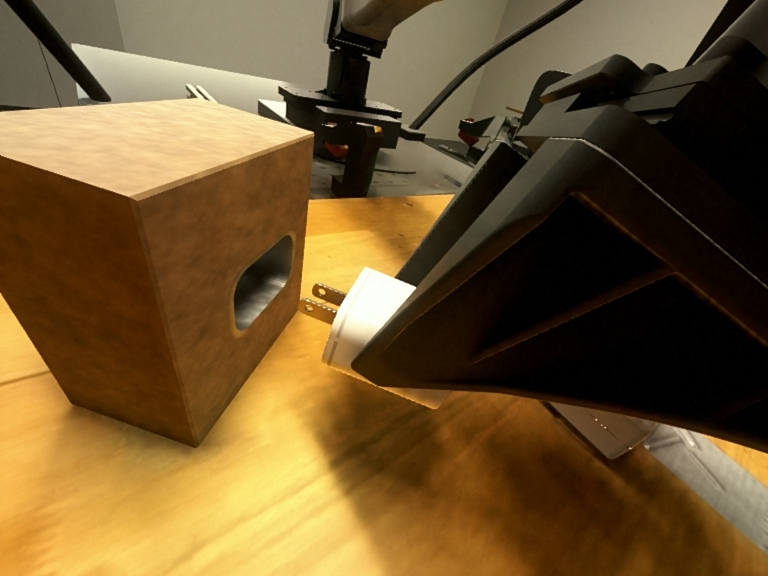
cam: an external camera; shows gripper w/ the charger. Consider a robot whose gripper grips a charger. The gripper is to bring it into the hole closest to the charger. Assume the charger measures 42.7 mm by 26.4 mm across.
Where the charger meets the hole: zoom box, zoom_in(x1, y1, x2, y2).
zoom_in(190, 140, 440, 390)
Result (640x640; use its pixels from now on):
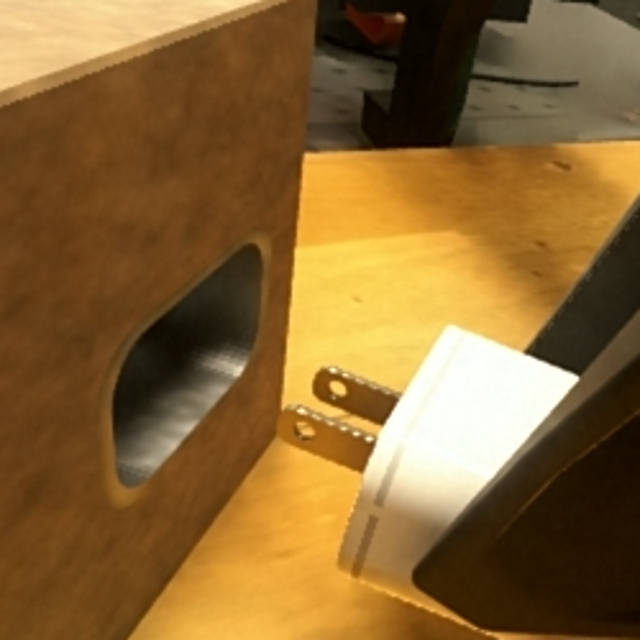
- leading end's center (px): [297, 397]
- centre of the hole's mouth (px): [198, 358]
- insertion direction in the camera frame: [-0.95, -0.31, 0.05]
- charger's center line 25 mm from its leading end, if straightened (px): [456, 450]
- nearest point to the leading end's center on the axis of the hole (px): [308, 394]
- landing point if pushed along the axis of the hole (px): [182, 359]
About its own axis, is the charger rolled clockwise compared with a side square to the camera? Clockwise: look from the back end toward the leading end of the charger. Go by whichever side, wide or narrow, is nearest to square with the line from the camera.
no
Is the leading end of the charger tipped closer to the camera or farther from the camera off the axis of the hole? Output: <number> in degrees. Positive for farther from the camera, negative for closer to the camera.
-2
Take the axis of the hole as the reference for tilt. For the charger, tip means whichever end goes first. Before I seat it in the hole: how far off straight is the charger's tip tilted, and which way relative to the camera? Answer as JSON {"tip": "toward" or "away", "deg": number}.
{"tip": "toward", "deg": 2}
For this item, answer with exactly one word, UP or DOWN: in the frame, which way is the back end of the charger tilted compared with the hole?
DOWN
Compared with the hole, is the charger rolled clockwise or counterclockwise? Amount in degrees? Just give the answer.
clockwise, 7°
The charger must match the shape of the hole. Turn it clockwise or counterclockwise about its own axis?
counterclockwise
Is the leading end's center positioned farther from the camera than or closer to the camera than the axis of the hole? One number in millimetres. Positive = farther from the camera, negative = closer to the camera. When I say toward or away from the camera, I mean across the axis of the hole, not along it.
-5
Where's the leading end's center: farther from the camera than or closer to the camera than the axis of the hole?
closer
